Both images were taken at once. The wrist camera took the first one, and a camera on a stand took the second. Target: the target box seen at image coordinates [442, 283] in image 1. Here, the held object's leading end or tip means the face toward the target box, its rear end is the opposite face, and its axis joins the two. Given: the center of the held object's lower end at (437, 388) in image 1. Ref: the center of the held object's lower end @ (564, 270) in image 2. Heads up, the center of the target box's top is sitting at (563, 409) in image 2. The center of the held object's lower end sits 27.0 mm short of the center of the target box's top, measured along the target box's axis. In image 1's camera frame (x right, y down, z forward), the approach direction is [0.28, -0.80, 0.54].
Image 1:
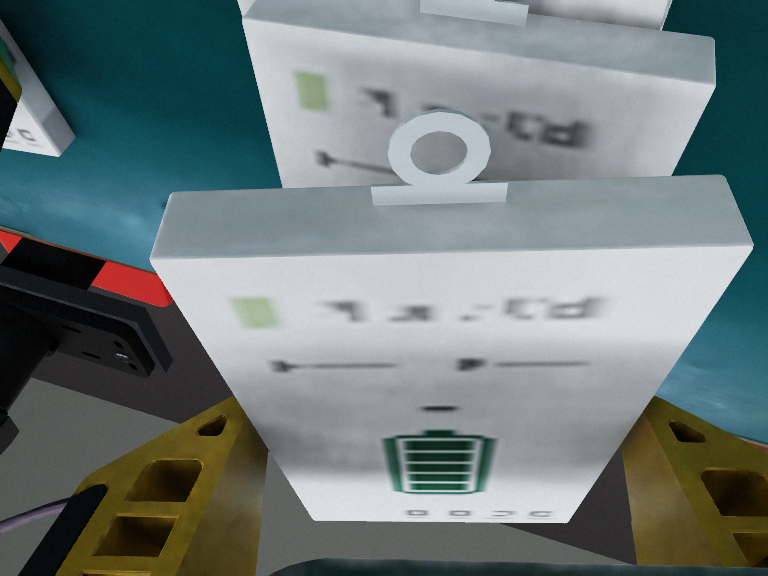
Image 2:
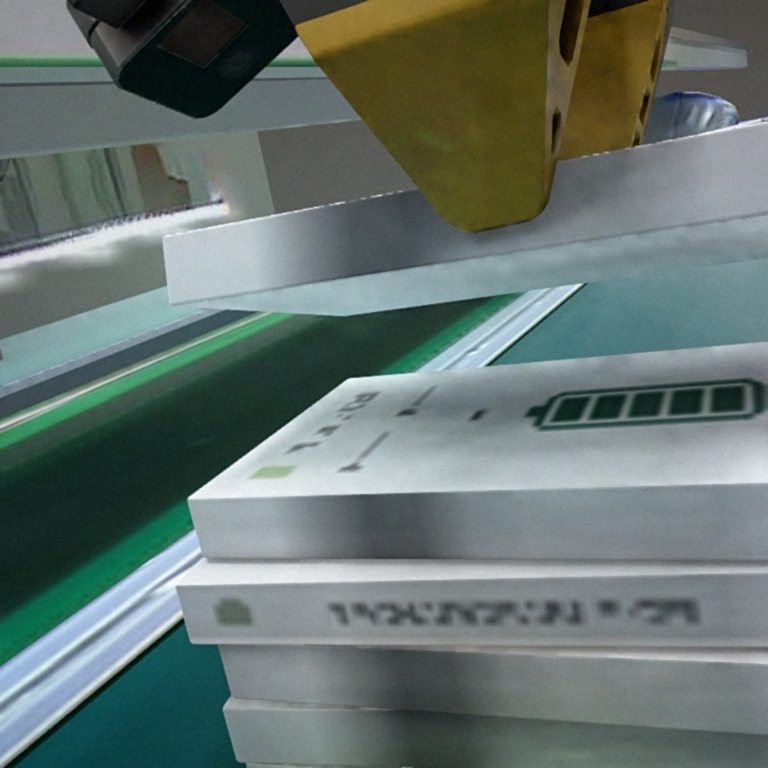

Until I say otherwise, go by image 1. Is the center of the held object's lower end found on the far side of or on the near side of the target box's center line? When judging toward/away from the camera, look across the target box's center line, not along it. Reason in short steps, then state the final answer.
Image 1: leading end at (437, 388), target box at (442, 283)
Image 2: leading end at (564, 270), target box at (563, 409)
Let g be the gap along the axis, d the offset away from image 1's camera, and s the offset to the right in image 1
s ≈ 5.6 mm
In image 1 it looks 23.6 mm out along the axis: 0.82 g + 0.57 d - 0.01 s = 23.6
In image 2 it looks 4.0 mm across the axis (right is positive): 0.95 d + 0.31 s = 4.0
Solving: g = 27.2 mm, d = 2.4 mm
=> Far side
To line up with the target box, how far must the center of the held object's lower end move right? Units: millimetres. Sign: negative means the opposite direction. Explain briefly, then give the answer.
Leading end at (437, 388), target box at (442, 283)
Gap along the axis ≈ 27.0 mm
Pushed straight on, it lands at (462, 294)
Its miss has a component of 22.3 px right
Scale that way ≈ 3.98 px/mm
Offset = 22.3 / 3.98 = 5.6 mm
=> -5.6
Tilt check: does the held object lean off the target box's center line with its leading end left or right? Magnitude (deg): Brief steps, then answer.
Leading end at (437, 388)
10 mm back along its center line: (438, 430)
If it were straight, that would be at (427, 428)
The difference has a component of 11.4 px right
At about 4.58 px/mm, that's 11.4 / 4.58 = 2.5 mm
Its rear end leans asin(2.5 / 10) = 14° that way, so its leading end points left
=> 14° left
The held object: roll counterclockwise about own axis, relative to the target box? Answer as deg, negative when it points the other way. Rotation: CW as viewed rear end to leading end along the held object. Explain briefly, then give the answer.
Across its leading end, its midline runs from (270, 389) to (611, 387)
Matched to the target box, that would run from (269, 386) to (609, 390)
So it's rolled about 2° counterclockwise
=> 2
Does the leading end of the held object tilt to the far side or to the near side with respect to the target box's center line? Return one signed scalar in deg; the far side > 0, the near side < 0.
2
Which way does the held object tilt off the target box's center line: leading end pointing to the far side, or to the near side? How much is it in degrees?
2° to the far side
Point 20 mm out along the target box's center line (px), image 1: (422, 351)
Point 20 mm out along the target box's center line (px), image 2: (549, 312)
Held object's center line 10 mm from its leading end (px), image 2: (559, 219)
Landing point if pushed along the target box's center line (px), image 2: (582, 400)
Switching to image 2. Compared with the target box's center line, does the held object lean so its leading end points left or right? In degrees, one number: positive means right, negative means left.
-2
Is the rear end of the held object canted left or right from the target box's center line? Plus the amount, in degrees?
2° right
